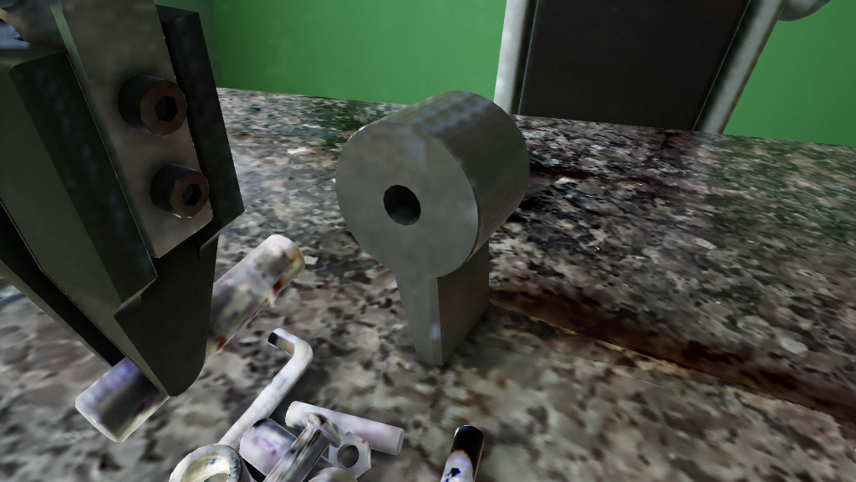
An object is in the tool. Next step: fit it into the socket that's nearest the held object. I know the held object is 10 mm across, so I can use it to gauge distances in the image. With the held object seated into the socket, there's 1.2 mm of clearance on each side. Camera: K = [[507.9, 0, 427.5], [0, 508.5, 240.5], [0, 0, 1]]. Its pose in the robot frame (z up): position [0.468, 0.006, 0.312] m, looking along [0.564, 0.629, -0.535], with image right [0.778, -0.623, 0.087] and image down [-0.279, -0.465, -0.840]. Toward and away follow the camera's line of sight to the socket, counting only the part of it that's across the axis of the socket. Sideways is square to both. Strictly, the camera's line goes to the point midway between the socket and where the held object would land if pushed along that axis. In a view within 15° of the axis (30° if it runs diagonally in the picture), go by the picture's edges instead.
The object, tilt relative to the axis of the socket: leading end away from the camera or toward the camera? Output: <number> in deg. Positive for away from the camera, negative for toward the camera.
-8
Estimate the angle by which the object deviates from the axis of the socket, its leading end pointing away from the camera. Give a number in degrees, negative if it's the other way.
-8
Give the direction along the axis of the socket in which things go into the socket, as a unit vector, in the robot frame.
[0.93, 0.37, 0.00]
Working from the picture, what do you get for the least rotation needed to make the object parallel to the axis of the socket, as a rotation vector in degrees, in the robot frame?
[-4, 10, 0]
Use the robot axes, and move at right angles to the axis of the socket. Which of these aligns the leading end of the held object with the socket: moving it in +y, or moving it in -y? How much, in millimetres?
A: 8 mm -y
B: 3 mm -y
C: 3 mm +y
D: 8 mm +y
B
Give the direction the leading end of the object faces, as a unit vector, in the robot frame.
[0.91, 0.37, 0.19]
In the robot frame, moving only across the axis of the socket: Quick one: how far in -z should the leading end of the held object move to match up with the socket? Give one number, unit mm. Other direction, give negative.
6
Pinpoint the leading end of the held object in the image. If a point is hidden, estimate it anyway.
(289, 251)
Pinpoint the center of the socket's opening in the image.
(401, 205)
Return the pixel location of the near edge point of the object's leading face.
(298, 244)
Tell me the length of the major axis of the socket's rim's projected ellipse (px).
44
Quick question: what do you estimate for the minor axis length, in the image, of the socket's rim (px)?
33
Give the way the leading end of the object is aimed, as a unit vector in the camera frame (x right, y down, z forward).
[0.50, -0.58, 0.64]
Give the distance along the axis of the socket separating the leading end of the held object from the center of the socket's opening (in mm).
41
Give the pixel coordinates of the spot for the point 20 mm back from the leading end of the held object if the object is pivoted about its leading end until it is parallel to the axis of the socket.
(212, 300)
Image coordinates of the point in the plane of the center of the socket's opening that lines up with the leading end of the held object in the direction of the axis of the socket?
(394, 184)
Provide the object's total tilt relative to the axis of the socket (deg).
11
